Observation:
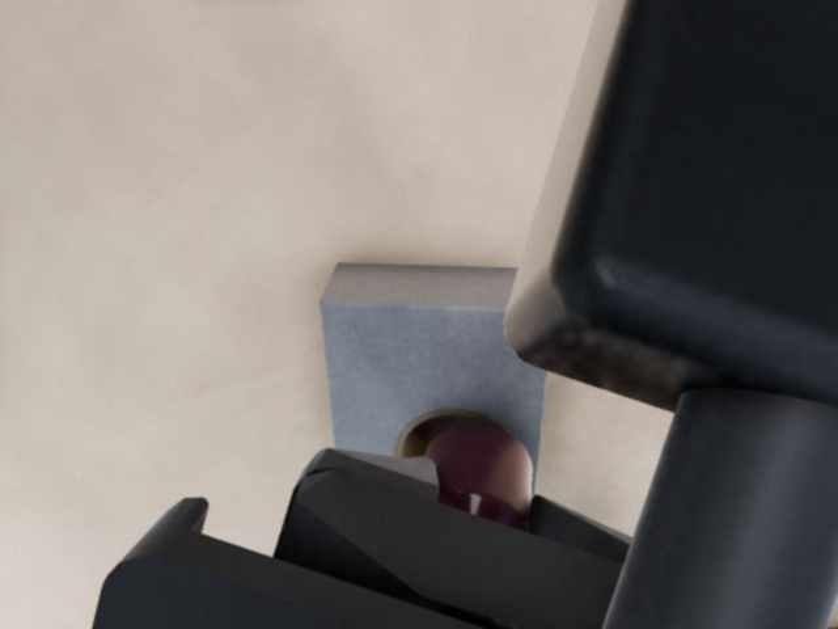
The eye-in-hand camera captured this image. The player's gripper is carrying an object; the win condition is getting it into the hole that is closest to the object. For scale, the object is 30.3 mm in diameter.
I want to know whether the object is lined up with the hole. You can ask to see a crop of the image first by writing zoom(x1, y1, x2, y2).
zoom(330, 349, 610, 629)
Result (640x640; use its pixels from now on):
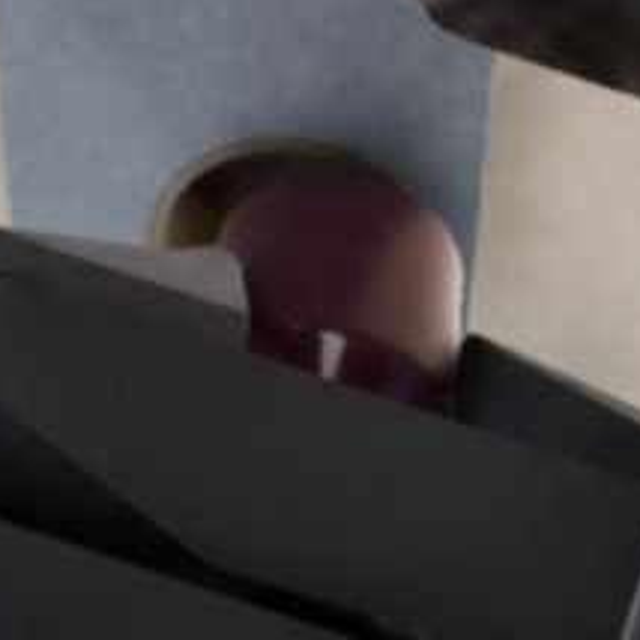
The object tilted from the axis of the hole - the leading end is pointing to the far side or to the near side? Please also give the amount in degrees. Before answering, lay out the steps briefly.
If it were straight, the object would be seen about 43° from end-on
It's seen about 41° from end-on
Its rear end leans 43 - 41 = 2° to the near side, so its leading end points to the far side
So: 2° to the far side
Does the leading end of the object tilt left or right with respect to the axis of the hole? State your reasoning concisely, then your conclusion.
Leading end at (337, 267)
10 mm back along its center line: (330, 324)
If it were straight, that would be at (335, 326)
The difference has a component of 5.5 px left
At about 8.51 px/mm, that's 5.5 / 8.51 = 0.6 mm
Its rear end leans asin(0.6 / 10) = 3° that way, so its leading end points right
So: Right
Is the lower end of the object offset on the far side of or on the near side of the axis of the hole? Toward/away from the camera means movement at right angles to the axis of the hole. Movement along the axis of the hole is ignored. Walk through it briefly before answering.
Leading end at (337, 267), hole at (286, 249)
Gap along the axis ≈ 6.1 mm
Pushed straight in, it lands at (338, 234)
Its miss has a component of 18.3 px to the near side
Scale that way ≈ 5.95 px/mm
Offset = 18.3 / 5.95 = 3.1 mm
So: Near side
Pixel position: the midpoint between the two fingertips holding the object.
(329, 342)
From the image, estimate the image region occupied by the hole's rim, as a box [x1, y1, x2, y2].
[163, 151, 410, 339]
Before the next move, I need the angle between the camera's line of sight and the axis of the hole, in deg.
42
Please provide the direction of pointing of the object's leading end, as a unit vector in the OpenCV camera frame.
[0.16, -0.47, 0.87]
